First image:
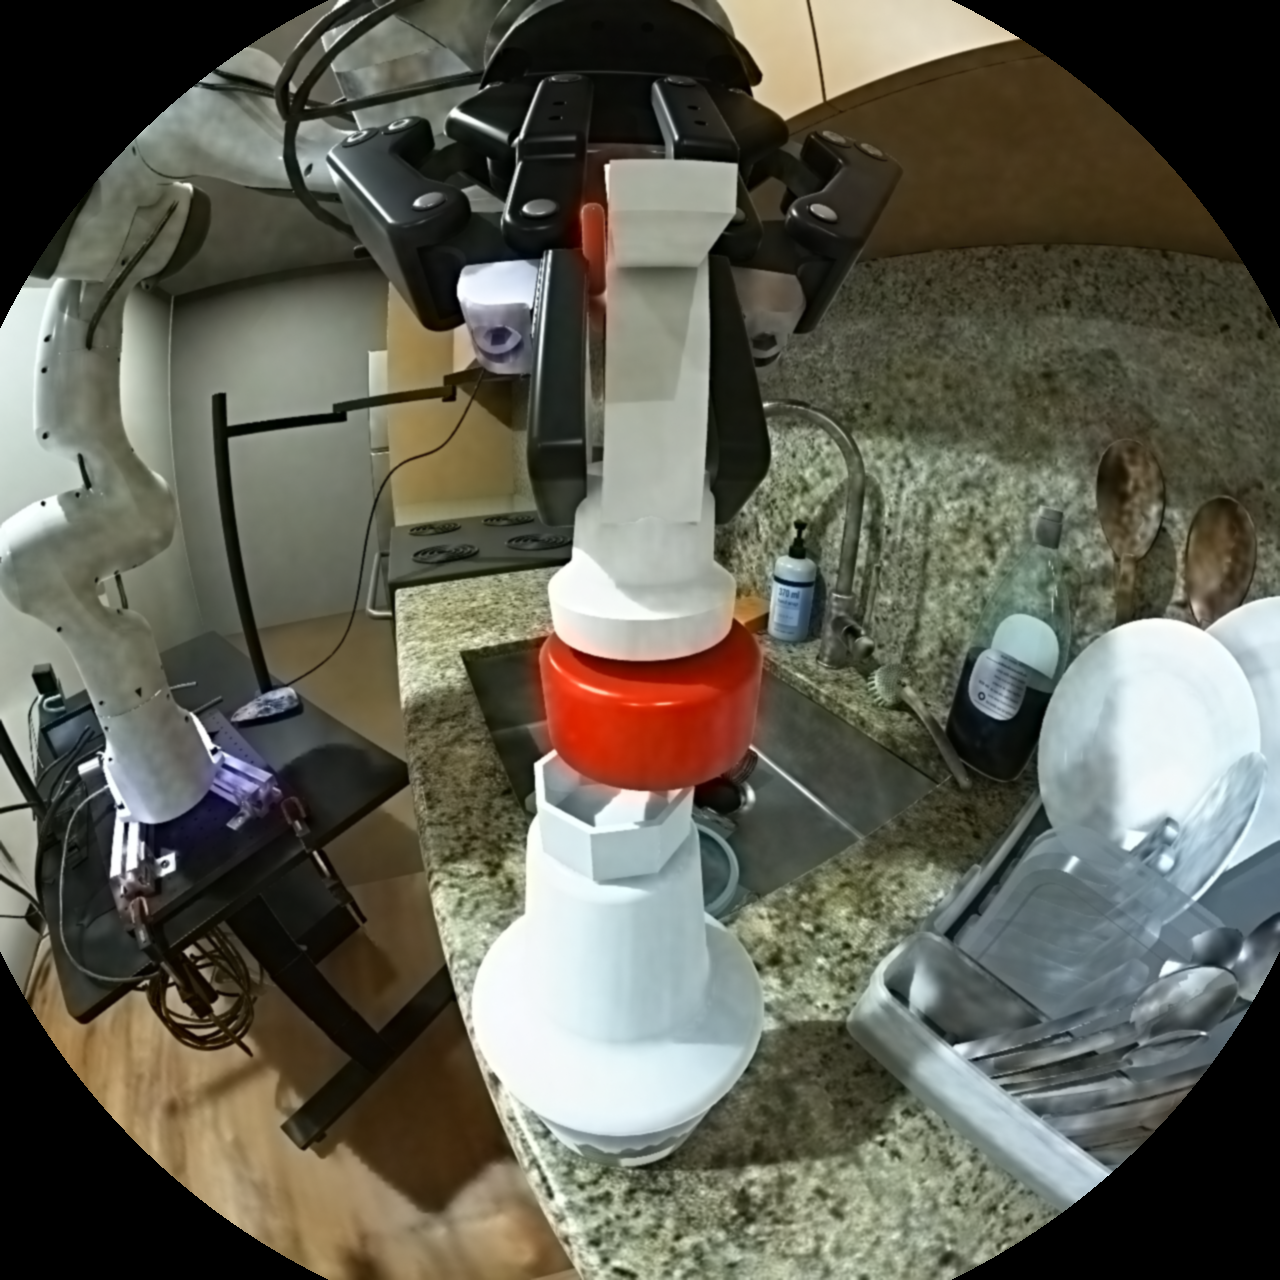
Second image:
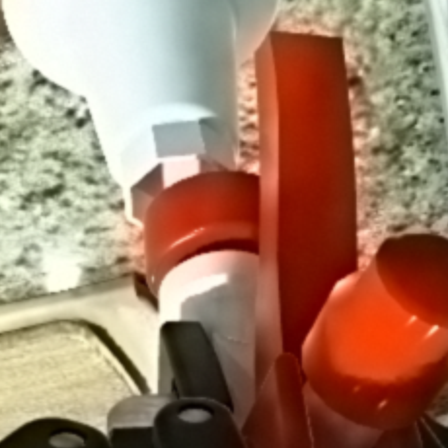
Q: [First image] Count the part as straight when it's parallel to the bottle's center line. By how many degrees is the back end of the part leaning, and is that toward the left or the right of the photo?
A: 2°, toward the left.
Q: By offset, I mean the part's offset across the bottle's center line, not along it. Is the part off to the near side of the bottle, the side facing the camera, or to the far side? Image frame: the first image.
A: far
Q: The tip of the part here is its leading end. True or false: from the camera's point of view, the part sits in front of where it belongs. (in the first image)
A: False
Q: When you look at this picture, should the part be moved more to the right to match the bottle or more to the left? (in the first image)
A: left
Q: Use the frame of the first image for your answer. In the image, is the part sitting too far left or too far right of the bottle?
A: Right
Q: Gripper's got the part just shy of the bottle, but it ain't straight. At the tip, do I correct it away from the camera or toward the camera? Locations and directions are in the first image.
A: Toward
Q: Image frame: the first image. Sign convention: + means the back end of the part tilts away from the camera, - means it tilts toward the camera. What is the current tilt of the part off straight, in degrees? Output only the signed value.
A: -3
